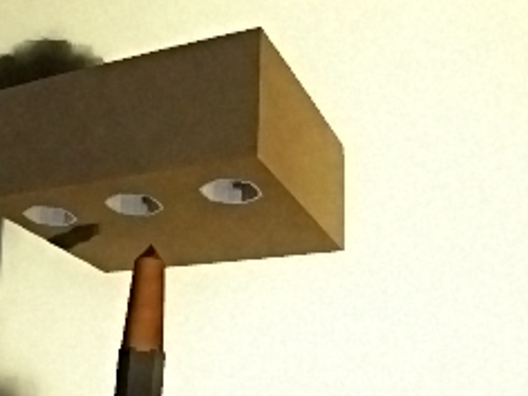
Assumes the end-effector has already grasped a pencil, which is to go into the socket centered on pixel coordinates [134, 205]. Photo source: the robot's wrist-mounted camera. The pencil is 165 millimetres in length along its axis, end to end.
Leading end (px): x=151, y=244
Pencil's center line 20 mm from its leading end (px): x=141, y=362
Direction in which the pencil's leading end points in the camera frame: [0.08, -0.95, 0.30]
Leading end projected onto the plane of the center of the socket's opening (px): x=155, y=194
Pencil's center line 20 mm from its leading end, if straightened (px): x=140, y=360
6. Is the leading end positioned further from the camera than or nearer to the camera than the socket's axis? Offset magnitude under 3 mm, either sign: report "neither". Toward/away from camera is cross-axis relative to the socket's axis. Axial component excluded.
Nearer
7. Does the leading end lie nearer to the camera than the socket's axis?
Yes
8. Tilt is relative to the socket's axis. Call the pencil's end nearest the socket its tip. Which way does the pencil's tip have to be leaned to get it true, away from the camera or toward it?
Away
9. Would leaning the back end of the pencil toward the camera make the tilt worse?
No
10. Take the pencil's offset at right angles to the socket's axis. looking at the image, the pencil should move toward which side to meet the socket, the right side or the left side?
the left side
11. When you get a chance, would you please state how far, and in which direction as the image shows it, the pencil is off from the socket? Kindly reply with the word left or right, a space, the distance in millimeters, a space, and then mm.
right 4 mm
